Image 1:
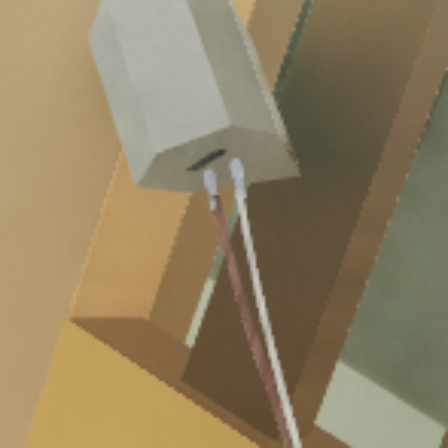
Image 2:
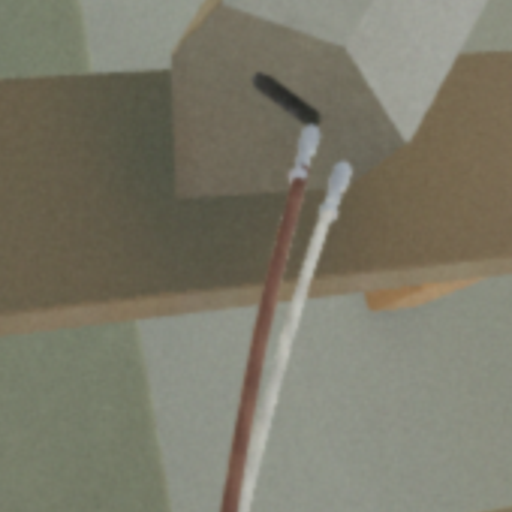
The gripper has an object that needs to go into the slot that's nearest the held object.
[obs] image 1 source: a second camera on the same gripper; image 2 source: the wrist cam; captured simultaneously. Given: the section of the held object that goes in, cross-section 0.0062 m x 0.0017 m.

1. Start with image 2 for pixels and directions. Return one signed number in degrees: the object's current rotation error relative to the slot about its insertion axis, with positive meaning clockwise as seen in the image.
17

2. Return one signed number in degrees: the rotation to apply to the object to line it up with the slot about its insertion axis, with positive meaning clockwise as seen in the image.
-17

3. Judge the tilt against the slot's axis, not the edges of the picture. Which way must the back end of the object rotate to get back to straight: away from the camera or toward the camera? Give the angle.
Away from the camera, 17°

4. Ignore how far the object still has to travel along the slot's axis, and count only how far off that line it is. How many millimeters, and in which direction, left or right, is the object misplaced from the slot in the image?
5.5 mm, right

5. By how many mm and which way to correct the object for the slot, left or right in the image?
5.5 mm left

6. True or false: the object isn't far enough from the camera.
True

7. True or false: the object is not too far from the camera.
True

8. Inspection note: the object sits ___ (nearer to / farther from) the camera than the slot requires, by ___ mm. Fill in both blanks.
Nearer to, 2.7 mm

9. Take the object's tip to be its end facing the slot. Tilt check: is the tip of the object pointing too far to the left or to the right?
left
